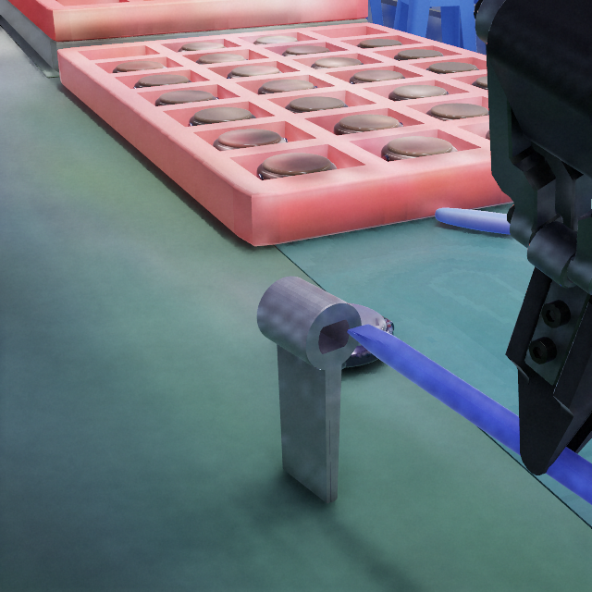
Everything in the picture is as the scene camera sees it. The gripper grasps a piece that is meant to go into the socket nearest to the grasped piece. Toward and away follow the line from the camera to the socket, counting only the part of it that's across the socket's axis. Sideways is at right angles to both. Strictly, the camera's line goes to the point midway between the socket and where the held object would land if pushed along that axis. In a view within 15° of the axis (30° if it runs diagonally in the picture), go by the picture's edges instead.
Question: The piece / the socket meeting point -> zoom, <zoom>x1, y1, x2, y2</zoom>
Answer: <zoom>280, 240, 410, 370</zoom>
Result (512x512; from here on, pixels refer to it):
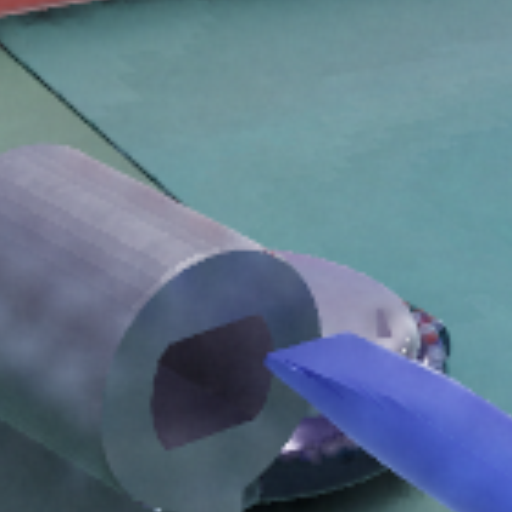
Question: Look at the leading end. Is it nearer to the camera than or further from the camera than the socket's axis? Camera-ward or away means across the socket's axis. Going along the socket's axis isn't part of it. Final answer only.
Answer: Further
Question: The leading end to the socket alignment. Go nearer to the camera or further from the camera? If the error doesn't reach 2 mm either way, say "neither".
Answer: Nearer
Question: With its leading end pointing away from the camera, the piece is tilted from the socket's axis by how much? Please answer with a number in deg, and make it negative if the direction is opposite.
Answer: 0
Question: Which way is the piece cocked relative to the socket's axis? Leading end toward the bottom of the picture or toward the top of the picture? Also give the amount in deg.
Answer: 4 degrees up
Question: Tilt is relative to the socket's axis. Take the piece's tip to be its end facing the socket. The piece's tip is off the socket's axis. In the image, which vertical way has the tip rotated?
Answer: Up
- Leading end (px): (304, 346)
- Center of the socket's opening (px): (213, 381)
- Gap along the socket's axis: 2 mm
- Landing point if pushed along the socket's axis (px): (284, 335)
